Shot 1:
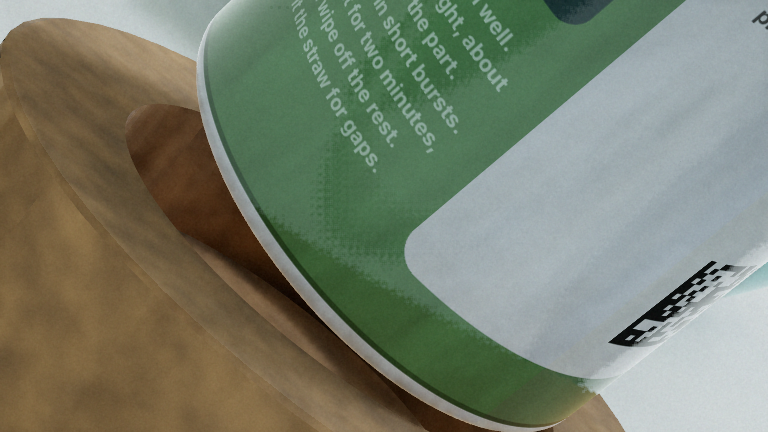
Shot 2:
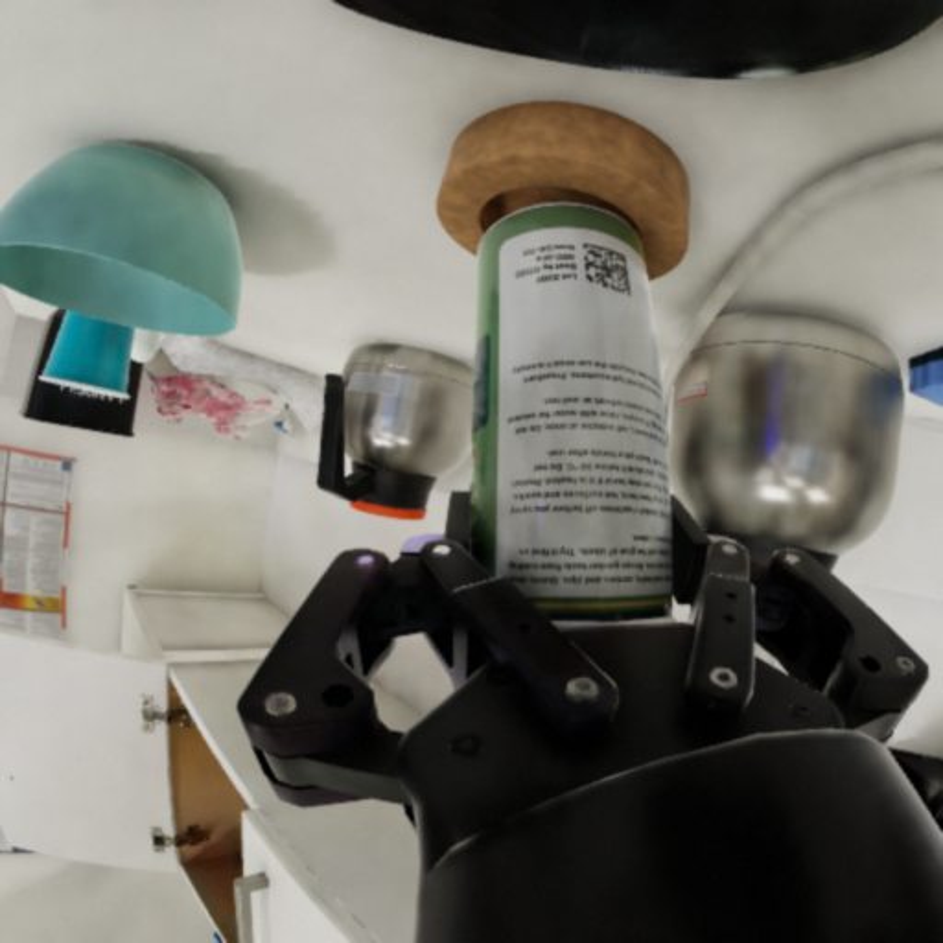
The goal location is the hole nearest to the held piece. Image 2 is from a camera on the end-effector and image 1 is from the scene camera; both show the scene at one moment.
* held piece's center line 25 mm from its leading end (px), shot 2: (563,307)
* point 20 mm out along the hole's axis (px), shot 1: (442,153)
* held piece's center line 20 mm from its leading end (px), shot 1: (502,121)
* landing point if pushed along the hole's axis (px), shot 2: (563,234)
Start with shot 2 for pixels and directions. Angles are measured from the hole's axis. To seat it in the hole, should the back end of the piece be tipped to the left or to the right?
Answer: left
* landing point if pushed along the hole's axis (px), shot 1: (340,277)
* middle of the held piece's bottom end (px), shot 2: (559,254)
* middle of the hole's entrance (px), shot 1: (343,277)
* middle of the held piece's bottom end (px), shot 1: (386,220)
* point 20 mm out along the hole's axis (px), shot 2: (553,277)
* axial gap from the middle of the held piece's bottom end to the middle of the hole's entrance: 9.4 mm
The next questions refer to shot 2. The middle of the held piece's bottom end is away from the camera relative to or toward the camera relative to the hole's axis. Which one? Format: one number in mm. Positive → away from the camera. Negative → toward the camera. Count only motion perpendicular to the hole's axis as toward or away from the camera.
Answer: 0.2
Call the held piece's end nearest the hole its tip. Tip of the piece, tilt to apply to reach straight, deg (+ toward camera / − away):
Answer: 10°
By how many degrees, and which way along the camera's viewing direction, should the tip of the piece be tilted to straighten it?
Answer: 10° toward the camera
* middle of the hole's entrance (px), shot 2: (560,234)
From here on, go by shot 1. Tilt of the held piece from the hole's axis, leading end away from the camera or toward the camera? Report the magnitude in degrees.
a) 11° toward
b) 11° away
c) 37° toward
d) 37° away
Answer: b
